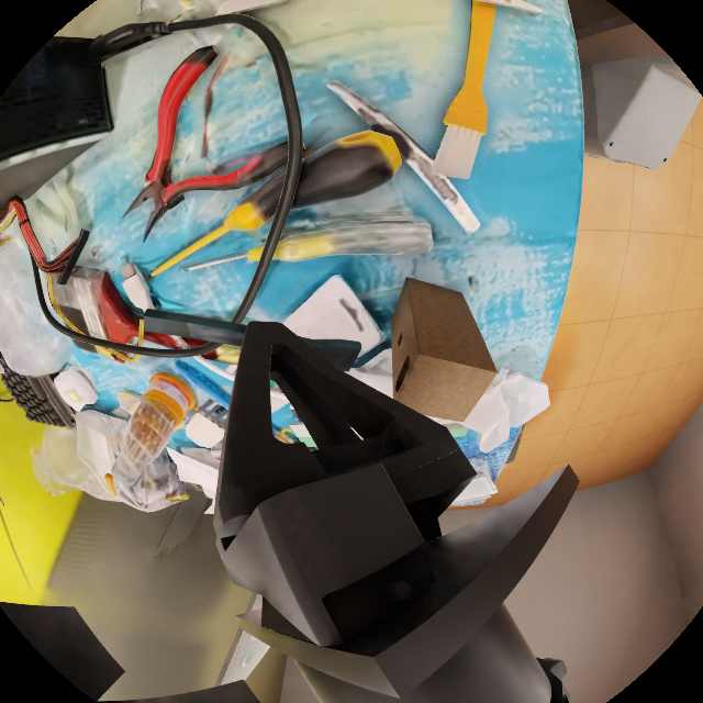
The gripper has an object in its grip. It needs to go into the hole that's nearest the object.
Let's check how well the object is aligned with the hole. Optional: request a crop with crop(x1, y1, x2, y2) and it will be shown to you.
crop(290, 300, 440, 450)
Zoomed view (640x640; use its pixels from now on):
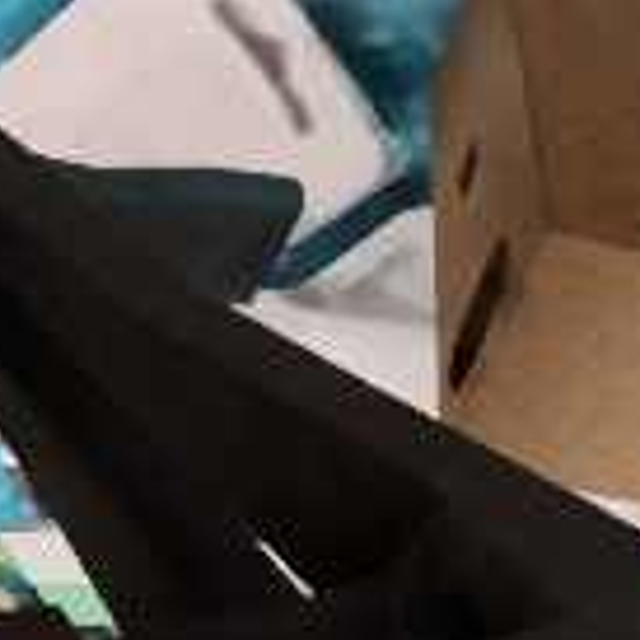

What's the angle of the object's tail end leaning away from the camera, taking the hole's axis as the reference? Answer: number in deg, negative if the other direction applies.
-24

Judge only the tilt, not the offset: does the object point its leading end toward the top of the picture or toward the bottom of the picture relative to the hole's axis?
Up

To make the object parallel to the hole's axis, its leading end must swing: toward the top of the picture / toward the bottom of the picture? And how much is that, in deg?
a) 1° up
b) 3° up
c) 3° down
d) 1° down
c

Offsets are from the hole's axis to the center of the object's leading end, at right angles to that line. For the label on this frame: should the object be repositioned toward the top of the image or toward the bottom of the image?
Bottom
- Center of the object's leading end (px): (272, 243)
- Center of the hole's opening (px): (477, 318)
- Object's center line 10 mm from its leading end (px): (188, 230)
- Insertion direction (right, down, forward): [0.97, 0.22, 0.06]

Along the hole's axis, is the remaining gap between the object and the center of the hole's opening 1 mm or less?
No
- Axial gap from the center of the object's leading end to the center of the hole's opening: 24.5 mm
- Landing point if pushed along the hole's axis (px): (489, 291)
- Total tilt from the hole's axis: 24°
